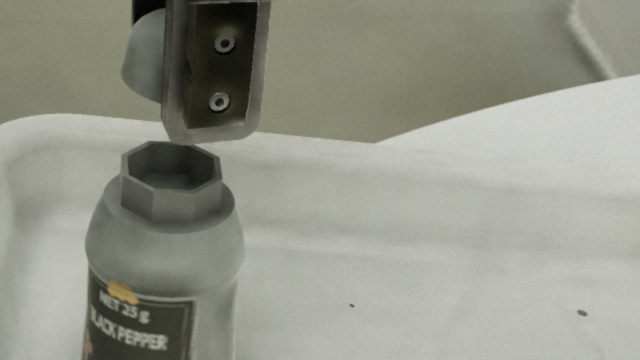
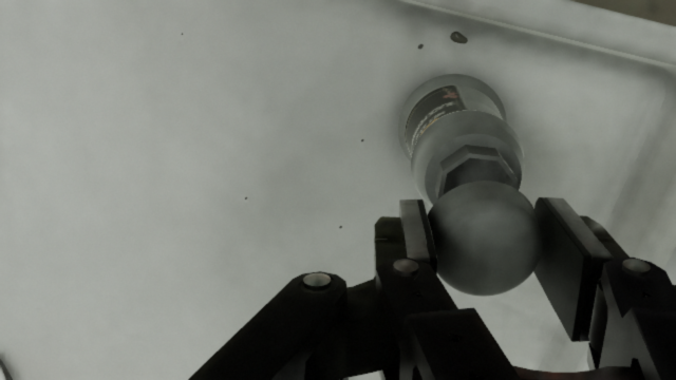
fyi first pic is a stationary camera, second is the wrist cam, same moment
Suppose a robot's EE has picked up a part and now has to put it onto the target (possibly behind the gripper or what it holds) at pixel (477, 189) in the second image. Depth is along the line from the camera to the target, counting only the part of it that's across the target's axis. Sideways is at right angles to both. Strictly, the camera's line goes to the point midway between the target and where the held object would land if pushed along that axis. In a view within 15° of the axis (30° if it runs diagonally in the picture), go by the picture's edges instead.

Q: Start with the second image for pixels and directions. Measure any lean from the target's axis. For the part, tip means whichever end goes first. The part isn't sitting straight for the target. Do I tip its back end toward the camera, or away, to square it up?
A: Toward
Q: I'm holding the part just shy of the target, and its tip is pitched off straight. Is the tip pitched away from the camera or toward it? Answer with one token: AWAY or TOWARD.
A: TOWARD
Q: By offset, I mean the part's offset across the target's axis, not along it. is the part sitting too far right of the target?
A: no
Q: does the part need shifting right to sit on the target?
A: yes
